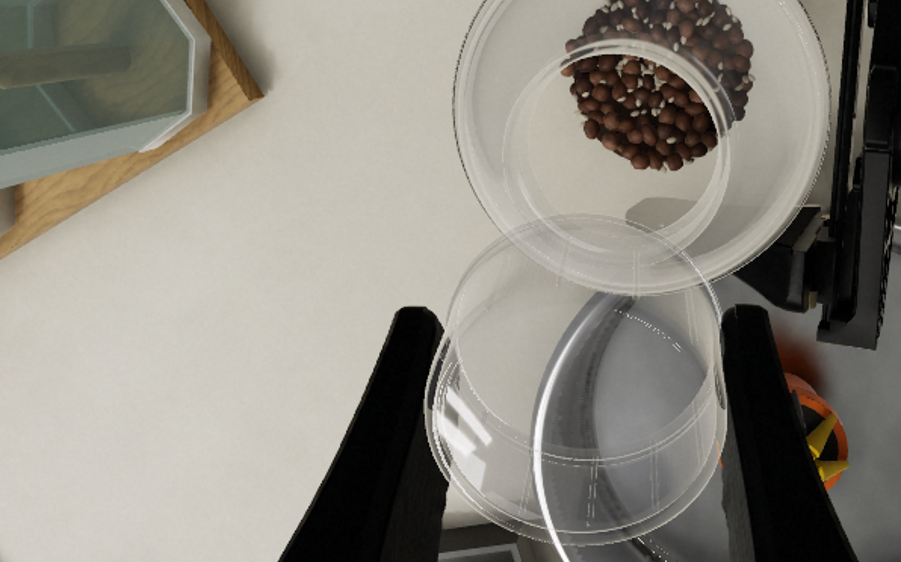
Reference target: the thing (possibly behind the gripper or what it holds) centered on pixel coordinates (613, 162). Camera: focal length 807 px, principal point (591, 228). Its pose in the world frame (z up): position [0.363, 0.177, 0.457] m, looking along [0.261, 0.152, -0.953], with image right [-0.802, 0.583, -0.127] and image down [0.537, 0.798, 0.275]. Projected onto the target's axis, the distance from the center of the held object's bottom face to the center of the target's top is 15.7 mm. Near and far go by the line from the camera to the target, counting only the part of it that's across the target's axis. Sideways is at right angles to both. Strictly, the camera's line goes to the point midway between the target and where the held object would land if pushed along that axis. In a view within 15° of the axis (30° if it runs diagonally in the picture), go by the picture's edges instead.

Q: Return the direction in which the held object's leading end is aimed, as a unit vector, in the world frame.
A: [0.00, -0.12, -0.99]
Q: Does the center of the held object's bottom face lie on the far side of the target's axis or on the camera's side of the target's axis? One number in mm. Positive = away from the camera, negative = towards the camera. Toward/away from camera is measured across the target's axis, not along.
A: 27.1
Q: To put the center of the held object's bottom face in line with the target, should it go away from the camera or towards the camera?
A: towards
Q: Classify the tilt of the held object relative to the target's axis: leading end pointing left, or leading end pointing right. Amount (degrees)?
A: 6° left
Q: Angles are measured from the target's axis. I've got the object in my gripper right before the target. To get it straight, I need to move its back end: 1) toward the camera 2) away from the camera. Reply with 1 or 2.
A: 1
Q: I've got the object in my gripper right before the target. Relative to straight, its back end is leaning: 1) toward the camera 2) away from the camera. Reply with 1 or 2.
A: 2
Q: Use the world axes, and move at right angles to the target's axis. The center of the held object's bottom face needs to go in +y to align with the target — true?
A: no
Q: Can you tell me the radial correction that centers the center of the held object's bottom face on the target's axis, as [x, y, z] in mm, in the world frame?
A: [-18.9, -20.6, 0.0]
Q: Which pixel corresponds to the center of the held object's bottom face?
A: (584, 341)
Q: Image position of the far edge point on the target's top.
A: (574, 264)
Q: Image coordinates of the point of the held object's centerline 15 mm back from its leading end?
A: (578, 391)
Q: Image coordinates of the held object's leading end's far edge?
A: (540, 449)
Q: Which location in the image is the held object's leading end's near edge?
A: (634, 220)
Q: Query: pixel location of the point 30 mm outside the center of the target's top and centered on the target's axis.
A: (592, 204)
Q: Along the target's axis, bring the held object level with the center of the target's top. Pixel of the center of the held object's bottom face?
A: (595, 307)
